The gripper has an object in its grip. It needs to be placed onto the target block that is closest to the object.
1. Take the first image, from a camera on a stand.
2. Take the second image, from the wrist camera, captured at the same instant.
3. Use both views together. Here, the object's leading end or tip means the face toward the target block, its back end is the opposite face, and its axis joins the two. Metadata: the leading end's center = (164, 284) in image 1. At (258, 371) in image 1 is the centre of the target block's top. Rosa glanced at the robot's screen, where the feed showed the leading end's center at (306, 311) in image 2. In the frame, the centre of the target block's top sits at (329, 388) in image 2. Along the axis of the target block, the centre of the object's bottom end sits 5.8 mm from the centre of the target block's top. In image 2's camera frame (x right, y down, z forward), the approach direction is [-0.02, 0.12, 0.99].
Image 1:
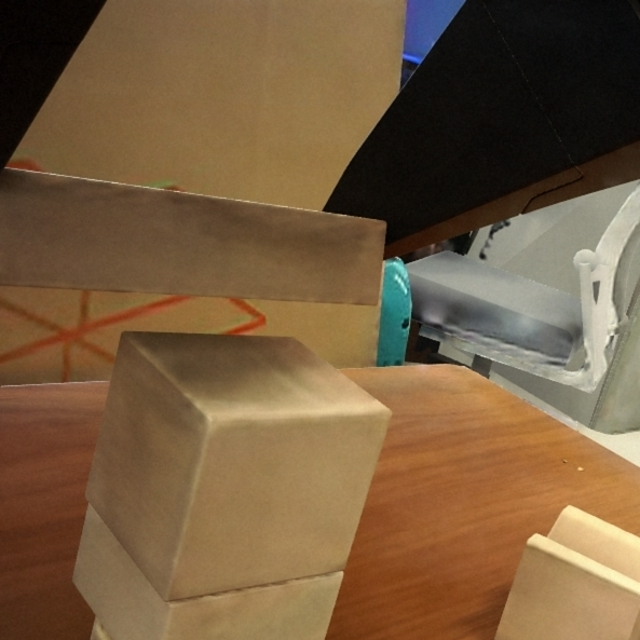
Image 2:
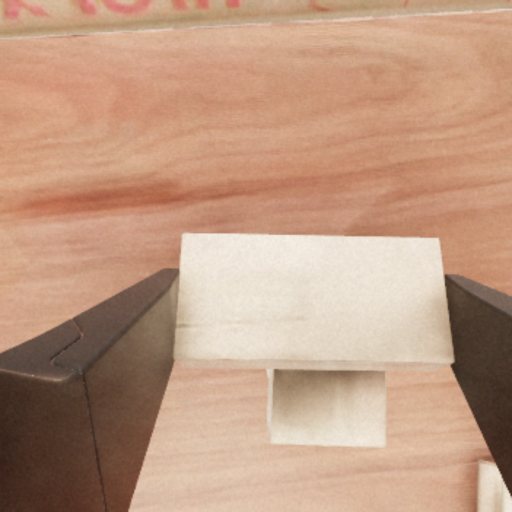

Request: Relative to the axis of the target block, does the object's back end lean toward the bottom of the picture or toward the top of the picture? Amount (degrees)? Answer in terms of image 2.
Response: 13 deg up

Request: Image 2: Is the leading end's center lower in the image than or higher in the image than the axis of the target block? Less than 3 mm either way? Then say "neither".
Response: higher

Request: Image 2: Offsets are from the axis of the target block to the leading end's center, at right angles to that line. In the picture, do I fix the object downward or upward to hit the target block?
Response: Fix it downward in the picture.

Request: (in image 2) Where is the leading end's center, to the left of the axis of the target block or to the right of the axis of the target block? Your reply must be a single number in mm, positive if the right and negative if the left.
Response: -6

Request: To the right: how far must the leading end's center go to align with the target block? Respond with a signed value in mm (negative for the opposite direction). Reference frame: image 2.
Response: 6
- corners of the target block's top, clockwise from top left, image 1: (115, 329), (293, 334), (397, 411), (212, 419)
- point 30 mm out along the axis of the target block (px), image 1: (308, 176)
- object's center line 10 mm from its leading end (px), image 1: (171, 219)
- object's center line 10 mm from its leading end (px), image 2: (311, 300)
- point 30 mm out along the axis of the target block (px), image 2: (354, 409)
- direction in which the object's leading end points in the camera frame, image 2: [-0.02, 0.34, 0.94]
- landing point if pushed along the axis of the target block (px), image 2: (304, 311)
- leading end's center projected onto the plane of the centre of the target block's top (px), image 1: (156, 319)

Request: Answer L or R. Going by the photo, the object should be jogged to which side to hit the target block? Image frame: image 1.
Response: R

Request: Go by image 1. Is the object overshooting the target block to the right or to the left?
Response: left

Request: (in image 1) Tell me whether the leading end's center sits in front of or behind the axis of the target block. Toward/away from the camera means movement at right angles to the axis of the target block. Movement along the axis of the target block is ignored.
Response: behind
